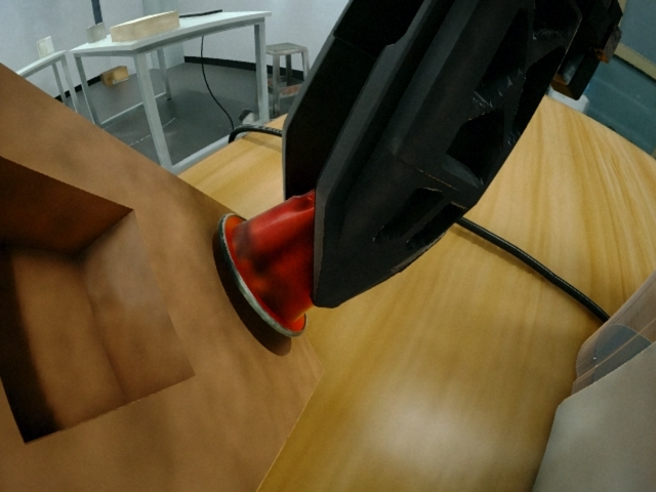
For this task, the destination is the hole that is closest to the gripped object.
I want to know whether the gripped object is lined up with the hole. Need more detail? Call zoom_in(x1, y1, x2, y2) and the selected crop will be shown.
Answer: zoom_in(110, 180, 350, 420)
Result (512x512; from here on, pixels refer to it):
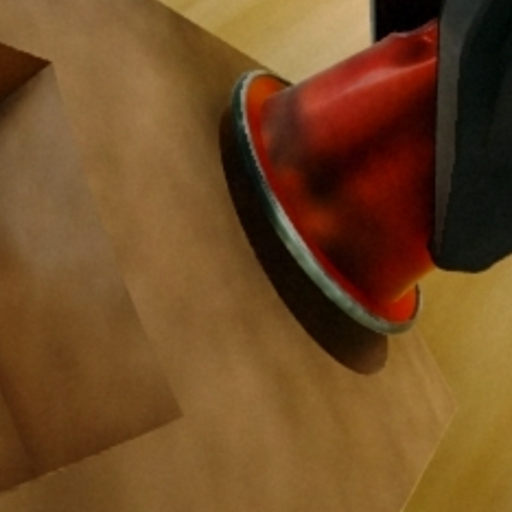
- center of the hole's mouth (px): (310, 234)
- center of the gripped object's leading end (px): (327, 201)
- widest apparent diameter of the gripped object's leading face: 304 px
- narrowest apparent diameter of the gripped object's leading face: 103 px
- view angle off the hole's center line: 72°
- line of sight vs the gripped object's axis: 71°
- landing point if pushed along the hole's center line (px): (296, 218)
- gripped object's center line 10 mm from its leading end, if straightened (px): (397, 163)
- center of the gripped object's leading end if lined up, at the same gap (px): (341, 218)

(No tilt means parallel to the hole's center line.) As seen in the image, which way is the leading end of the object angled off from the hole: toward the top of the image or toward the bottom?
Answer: bottom

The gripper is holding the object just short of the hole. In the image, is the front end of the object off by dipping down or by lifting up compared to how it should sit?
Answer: down

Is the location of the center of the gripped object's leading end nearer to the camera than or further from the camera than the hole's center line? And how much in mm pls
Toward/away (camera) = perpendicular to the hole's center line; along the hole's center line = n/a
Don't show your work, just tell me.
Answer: nearer, 2.1 mm

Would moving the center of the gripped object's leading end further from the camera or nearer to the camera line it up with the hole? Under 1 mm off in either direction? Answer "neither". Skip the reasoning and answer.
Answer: further

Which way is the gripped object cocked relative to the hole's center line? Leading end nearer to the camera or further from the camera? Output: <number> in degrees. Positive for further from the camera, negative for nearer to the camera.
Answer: 4

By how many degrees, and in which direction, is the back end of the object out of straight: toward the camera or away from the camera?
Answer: 4°, toward the camera
